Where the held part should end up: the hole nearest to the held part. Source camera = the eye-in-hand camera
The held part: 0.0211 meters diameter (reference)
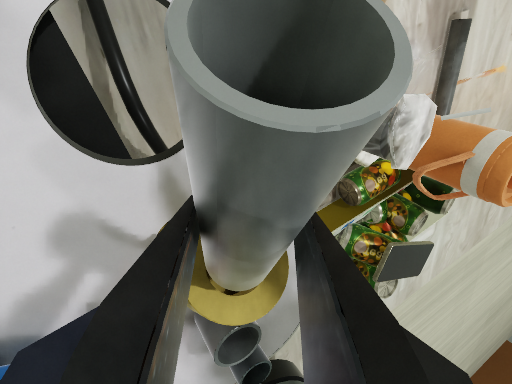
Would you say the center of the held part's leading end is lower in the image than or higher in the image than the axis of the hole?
higher
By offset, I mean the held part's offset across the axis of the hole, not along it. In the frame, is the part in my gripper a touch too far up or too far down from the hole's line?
up
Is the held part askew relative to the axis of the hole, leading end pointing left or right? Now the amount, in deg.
right, 10.0°
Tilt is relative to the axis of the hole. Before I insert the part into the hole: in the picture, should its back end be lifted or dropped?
Dropped
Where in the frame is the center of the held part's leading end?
(238, 256)
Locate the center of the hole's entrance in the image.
(236, 263)
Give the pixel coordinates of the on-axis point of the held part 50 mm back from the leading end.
(256, 182)
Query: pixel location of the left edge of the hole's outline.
(205, 262)
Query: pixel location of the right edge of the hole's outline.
(265, 264)
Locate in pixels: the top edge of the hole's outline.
(236, 232)
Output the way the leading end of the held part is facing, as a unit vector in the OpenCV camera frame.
[-0.11, 0.44, 0.89]
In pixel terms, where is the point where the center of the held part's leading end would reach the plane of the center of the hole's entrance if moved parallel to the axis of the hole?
(230, 260)
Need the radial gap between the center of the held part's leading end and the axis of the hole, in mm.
2.4 mm
